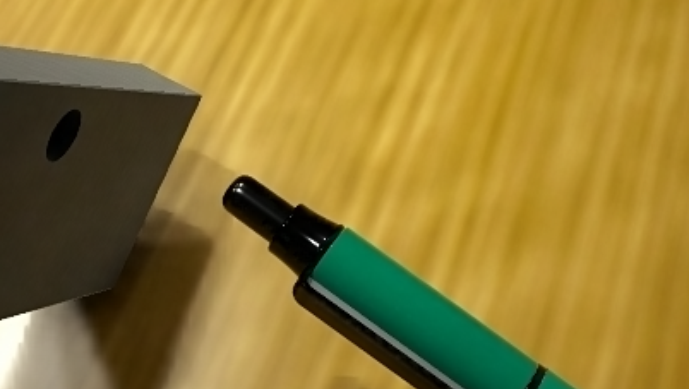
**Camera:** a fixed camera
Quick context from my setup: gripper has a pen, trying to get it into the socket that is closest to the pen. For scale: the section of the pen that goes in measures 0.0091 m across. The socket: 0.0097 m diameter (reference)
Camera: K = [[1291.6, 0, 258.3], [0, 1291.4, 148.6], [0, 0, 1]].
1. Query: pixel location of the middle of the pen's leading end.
[229, 187]
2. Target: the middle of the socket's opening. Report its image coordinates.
[63, 135]
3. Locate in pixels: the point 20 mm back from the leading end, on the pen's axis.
[334, 262]
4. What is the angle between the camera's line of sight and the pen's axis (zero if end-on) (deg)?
81°
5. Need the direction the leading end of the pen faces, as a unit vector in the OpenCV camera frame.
[-0.81, -0.57, 0.15]
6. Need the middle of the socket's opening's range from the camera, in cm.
21.4 cm
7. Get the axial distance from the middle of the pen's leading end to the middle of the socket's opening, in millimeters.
29.8 mm
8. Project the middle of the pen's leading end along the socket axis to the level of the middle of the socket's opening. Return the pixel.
[73, 103]
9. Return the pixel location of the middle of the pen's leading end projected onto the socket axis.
[218, 219]
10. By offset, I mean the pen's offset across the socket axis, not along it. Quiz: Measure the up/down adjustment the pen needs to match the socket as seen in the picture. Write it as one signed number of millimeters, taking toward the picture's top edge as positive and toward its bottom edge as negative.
-5.3 mm
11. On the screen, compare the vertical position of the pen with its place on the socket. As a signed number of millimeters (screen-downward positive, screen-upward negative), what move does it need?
+5.3 mm
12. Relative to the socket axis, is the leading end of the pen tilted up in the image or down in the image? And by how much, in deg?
up, 8°
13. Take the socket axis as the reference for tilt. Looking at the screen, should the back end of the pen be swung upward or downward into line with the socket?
upward
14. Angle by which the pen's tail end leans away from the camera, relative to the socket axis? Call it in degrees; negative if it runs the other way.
7
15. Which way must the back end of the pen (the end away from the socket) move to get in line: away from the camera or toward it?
Toward it
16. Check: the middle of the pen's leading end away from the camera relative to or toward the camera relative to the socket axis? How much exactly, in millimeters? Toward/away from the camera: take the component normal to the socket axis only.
toward, 3.0 mm
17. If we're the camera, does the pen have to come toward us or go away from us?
away from us
